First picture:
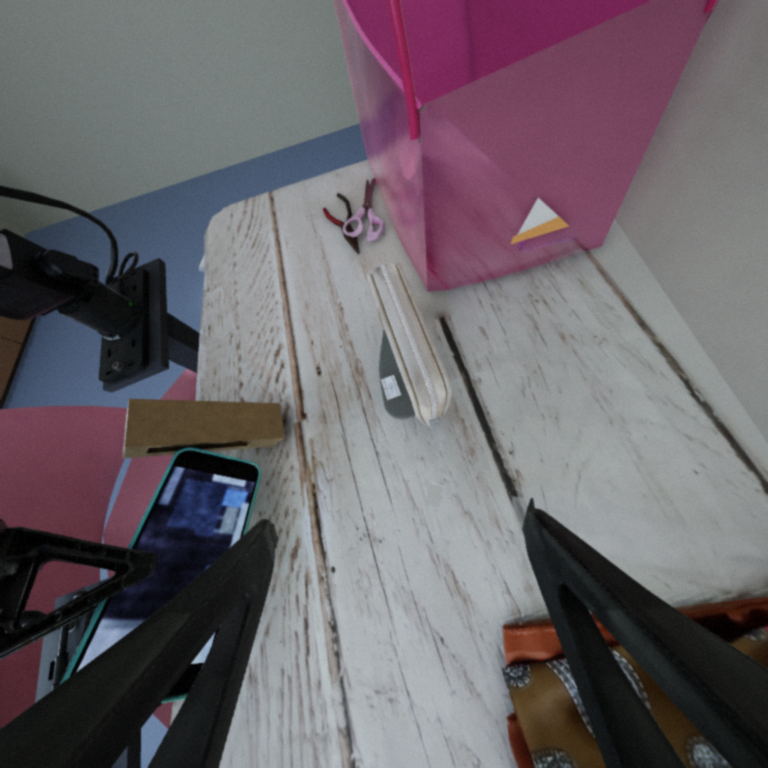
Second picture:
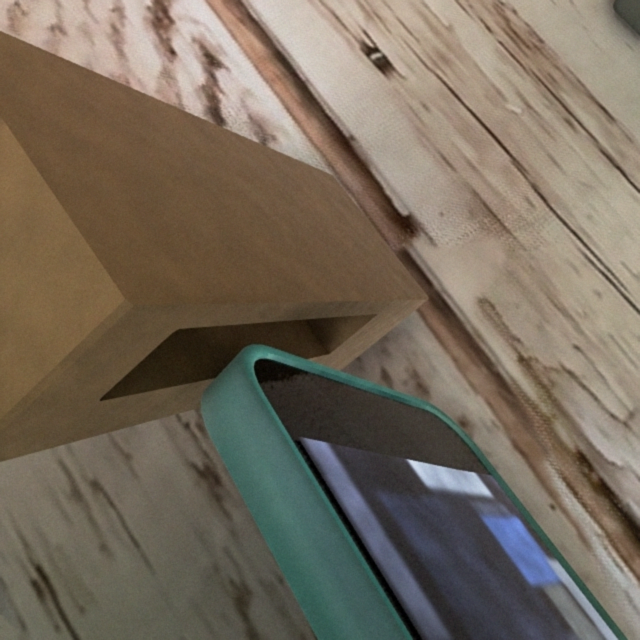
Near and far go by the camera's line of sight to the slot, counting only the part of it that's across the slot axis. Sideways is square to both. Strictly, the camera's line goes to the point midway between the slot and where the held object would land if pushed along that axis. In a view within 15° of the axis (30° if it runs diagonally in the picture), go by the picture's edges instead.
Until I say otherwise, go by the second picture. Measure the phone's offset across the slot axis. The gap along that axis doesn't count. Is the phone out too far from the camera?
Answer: Yes

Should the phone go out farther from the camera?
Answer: No

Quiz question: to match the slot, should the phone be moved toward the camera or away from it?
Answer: Toward it

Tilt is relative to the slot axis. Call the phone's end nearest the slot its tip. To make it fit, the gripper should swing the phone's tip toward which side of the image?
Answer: Left

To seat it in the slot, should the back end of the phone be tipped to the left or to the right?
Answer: right

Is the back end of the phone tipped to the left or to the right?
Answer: left

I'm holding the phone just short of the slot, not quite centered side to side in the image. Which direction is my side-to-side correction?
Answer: Leftward.

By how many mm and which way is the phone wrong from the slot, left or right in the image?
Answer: 4.0 mm right

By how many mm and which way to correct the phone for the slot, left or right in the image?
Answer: 4.0 mm left

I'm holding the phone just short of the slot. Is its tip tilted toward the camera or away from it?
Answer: Away from the camera.

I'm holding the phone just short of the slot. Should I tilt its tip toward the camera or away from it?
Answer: Toward the camera.

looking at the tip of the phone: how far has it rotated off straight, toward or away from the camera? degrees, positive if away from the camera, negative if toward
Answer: +22°
